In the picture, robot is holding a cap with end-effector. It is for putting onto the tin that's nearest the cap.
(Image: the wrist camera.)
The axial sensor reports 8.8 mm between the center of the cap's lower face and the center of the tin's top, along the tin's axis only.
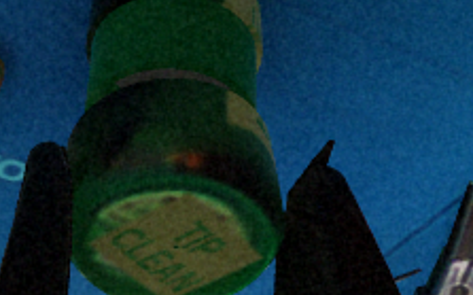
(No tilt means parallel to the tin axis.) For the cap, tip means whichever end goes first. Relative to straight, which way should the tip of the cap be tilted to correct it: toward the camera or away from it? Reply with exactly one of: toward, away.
toward

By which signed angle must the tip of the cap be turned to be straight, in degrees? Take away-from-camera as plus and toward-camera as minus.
-10°

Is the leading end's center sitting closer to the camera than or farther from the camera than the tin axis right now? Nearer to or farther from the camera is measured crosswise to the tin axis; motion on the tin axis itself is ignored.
closer

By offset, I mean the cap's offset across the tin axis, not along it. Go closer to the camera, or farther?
Farther.
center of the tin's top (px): [170, 121]
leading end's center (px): [169, 159]
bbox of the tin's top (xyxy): [84, 62, 257, 172]
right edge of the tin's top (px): [257, 125]
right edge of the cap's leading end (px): [271, 158]
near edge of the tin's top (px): [173, 61]
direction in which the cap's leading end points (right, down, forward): [-0.05, -0.70, 0.71]
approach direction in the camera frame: [0.04, -0.82, 0.58]
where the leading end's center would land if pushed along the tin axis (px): [171, 112]
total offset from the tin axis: 2.1 mm
